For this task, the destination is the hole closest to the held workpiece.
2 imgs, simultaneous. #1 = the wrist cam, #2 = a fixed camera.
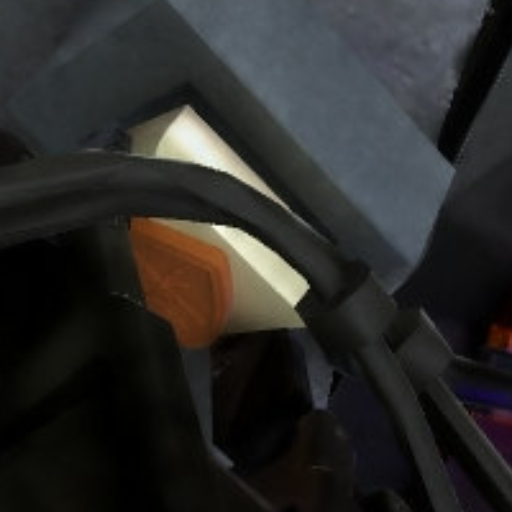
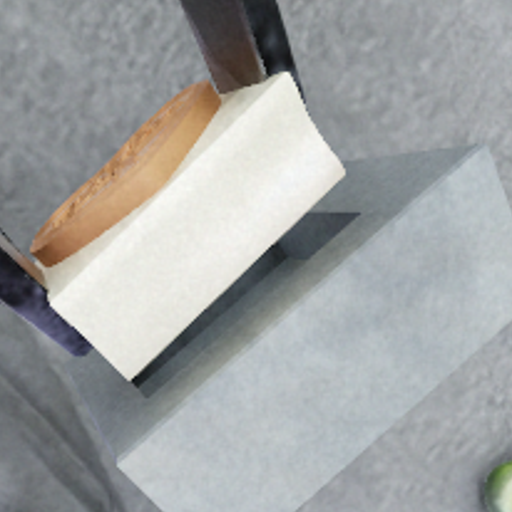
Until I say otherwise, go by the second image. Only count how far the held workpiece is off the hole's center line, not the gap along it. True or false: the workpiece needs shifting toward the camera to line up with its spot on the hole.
False

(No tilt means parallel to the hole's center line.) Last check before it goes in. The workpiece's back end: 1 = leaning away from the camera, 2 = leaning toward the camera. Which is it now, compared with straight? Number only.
2

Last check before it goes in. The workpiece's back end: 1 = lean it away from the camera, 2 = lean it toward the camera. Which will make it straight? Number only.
1

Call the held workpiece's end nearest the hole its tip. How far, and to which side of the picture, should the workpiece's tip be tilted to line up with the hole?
4° to the left

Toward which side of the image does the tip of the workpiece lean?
Right

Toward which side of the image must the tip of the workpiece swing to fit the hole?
Left

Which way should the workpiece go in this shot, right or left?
It should go left.
